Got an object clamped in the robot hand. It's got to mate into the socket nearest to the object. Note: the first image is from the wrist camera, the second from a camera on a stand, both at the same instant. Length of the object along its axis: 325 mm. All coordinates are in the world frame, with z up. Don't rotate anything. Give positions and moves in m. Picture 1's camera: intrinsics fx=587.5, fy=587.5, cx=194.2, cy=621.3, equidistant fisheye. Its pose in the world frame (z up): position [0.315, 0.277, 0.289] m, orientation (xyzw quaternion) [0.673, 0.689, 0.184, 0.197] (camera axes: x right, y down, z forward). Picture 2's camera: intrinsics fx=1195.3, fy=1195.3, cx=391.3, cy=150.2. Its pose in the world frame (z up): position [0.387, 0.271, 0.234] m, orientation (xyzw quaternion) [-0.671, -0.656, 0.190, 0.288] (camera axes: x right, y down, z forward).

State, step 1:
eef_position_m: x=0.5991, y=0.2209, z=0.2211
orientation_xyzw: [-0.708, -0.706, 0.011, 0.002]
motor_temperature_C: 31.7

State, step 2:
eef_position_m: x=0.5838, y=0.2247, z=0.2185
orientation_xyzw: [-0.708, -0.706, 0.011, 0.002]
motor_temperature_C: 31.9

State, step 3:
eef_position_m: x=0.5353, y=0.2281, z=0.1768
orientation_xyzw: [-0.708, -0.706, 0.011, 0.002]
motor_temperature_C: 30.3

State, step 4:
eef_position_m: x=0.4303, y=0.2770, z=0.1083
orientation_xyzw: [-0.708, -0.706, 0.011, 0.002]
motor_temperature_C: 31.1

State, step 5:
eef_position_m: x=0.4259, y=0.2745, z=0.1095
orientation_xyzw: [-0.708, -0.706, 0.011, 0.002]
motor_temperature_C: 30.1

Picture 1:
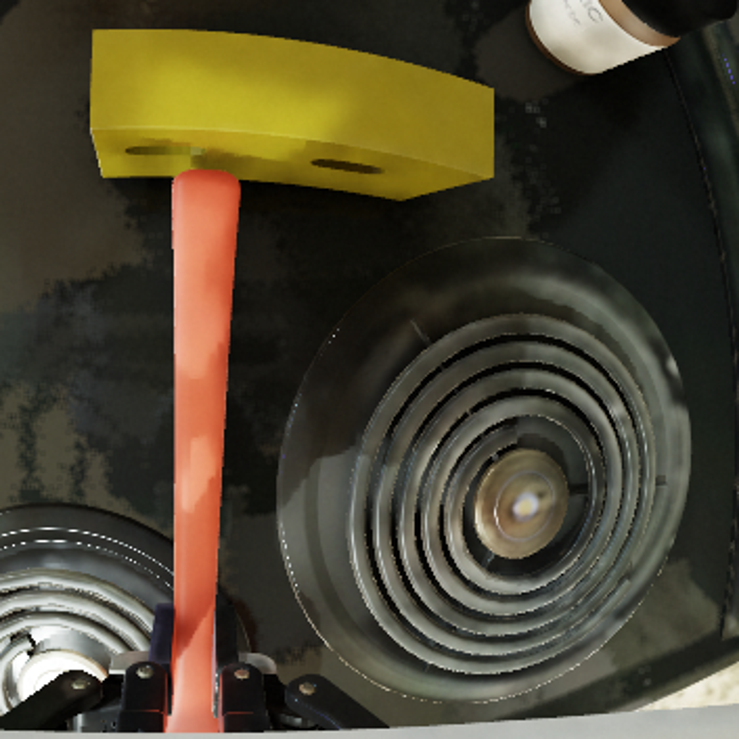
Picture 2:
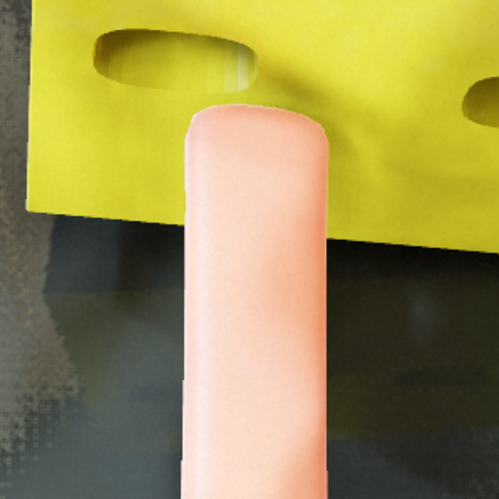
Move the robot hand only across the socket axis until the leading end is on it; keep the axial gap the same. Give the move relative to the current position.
x=0.0000, y=-0.0118, z=0.0047

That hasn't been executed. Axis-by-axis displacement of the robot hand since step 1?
x=-0.1732, y=0.0536, z=-0.1116
